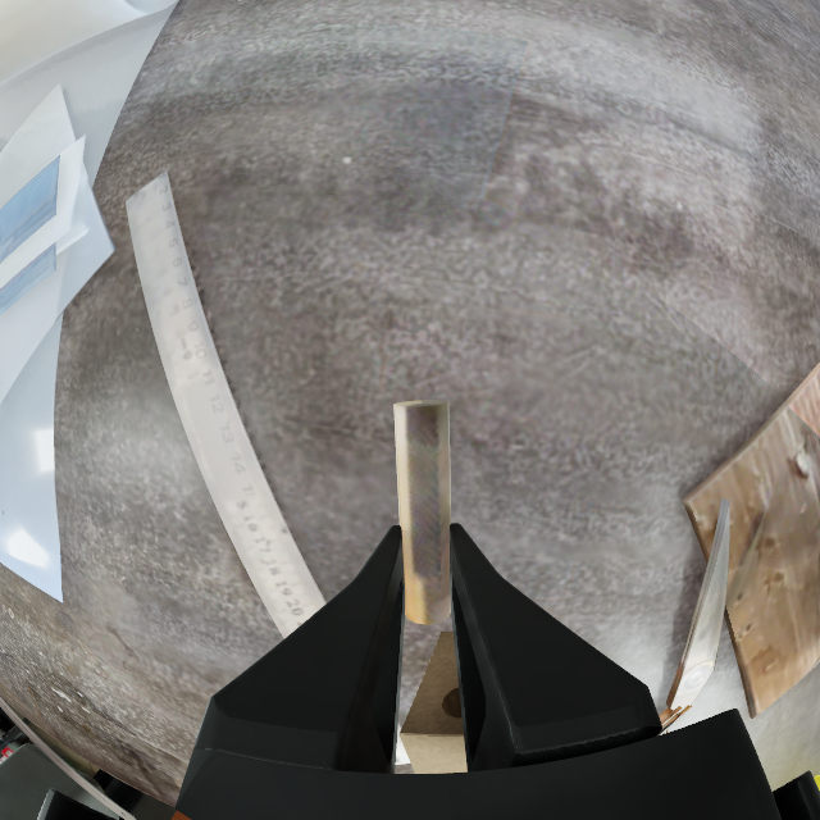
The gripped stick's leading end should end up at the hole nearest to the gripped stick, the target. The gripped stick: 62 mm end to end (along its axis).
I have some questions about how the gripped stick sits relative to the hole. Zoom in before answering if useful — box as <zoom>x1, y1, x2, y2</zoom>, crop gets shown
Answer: <zoom>290, 480, 610, 800</zoom>
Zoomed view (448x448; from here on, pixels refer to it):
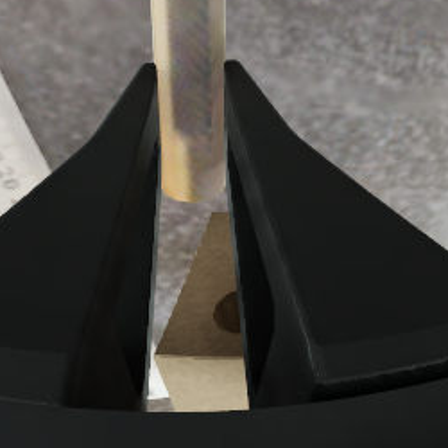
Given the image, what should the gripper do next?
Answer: Tilt the gripped stick's rear end 10° to the left and 6° away from the viewer, pivoting on its leading end. Move the gripped stick 0.0048 m to the right and 0.0087 m toward the viewer. Then push it straight in.
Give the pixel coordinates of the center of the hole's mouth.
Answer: (249,309)
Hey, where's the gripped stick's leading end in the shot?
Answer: (193,183)
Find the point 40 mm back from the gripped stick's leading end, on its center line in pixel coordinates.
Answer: (187,8)
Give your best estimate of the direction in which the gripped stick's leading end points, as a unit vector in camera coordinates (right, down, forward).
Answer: [0.05, 0.99, 0.13]
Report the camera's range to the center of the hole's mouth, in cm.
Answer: 14.1 cm
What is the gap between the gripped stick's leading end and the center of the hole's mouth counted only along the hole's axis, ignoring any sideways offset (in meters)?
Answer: 0.0323 m
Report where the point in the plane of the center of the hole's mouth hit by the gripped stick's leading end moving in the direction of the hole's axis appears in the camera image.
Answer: (222,291)
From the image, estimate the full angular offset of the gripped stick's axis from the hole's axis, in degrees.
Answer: 12°
